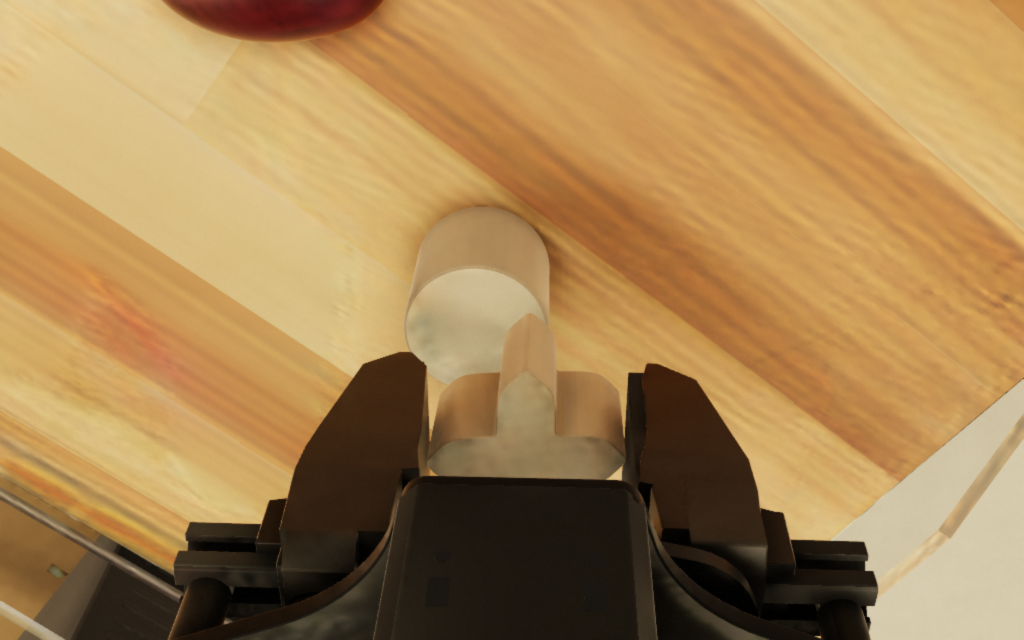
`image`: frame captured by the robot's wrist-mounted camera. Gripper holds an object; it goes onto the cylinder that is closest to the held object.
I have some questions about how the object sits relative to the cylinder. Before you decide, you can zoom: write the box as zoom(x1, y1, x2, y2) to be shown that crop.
zoom(320, 150, 760, 590)
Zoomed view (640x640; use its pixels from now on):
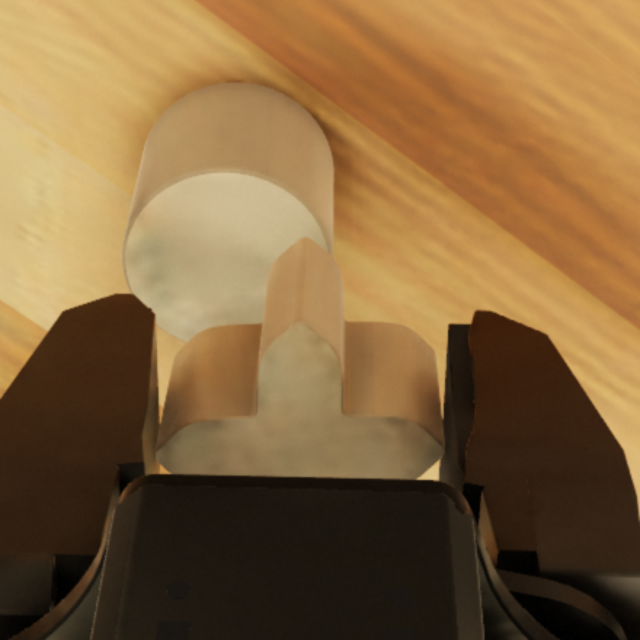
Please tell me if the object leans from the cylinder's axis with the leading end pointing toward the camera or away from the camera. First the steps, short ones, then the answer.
If it were straight, the object would be seen about 32° from end-on
It's seen about 27° from end-on
Its back end leans 32 - 27 = 5° toward the camera, so its leading end points away from the camera
So: Away
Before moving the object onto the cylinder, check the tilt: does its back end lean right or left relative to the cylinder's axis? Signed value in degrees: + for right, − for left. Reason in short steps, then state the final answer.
Leading end at [304, 356]
20 mm back along its center line: [300, 434]
If it were straight, that would be at [301, 447]
The difference has a component of 2.2 px left
At about 8.52 px/mm, that's 2.2 / 8.52 = 0.3 mm
Its back end leans asin(0.3 / 20) = 1° that way, so its leading end points right
So: -1
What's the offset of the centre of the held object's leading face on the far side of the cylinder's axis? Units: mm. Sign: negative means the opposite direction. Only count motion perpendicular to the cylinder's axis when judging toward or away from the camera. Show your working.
Leading end at [304, 356], cylinder at [226, 264]
Gap along the axis ≈ 18.2 mm
Pushed straight on, it lands at [306, 285]
Its miss has a component of 14.7 px away from the camera
Scale that way ≈ 6.36 px/mm
Offset = 14.7 / 6.36 = 2.3 mm
So: +2.3
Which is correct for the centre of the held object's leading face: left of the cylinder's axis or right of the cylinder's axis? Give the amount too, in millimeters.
Right, 11.0 mm
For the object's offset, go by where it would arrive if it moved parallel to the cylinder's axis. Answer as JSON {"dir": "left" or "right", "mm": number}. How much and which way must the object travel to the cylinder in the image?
{"dir": "left", "mm": 11.0}
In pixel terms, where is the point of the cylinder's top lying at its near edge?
[232, 169]
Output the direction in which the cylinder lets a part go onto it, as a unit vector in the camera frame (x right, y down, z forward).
[0.03, -0.48, 0.88]
